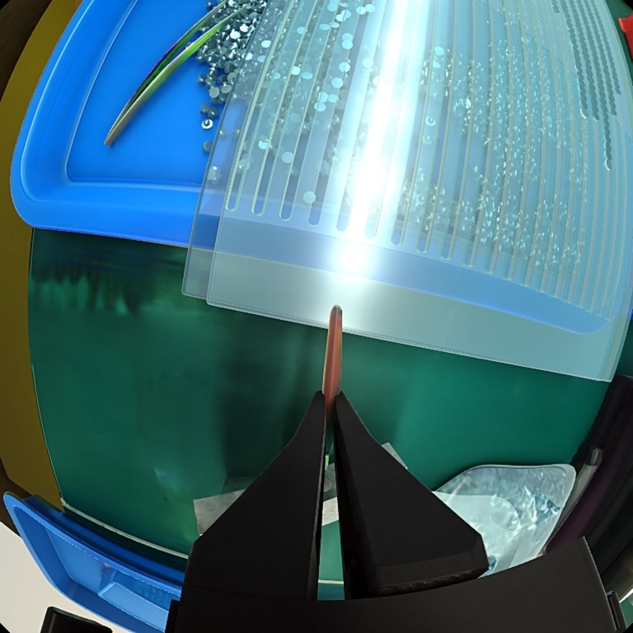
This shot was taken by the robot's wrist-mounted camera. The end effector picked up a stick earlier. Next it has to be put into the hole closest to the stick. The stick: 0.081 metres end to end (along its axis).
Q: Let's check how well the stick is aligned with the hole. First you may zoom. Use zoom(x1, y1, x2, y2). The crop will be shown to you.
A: zoom(260, 420, 360, 520)
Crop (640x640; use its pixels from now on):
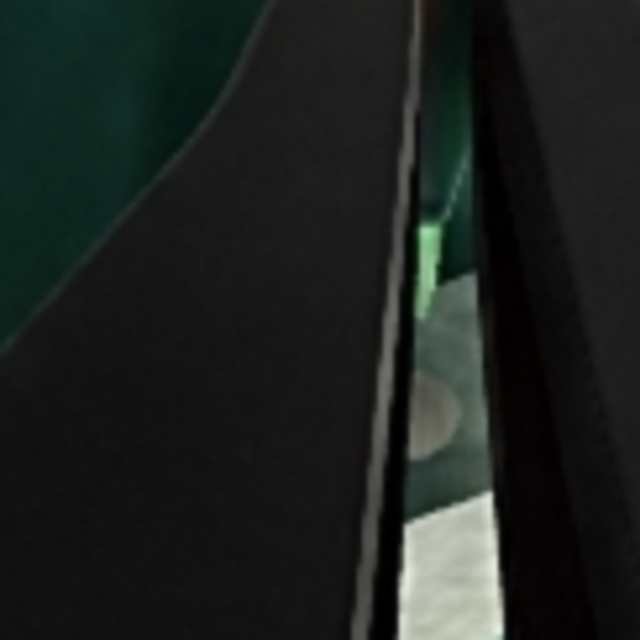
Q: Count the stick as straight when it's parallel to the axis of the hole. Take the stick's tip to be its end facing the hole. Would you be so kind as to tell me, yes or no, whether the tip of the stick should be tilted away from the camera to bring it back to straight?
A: Yes
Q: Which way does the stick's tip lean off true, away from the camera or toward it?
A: Toward
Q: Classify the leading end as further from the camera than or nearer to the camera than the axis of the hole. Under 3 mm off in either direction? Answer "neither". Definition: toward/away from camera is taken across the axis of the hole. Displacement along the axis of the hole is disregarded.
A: further
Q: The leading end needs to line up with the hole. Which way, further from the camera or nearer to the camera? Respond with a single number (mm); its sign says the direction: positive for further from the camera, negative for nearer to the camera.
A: -4.8
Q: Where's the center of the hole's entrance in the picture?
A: [405, 413]
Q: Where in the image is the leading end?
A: [418, 314]
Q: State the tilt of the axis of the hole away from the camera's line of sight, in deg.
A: 29°
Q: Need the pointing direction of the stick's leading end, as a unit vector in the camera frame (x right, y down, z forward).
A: [-0.02, 0.89, 0.46]
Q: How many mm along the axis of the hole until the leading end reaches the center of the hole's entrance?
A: 6.5 mm
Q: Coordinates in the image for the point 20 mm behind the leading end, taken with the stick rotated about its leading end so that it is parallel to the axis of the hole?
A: [432, 151]
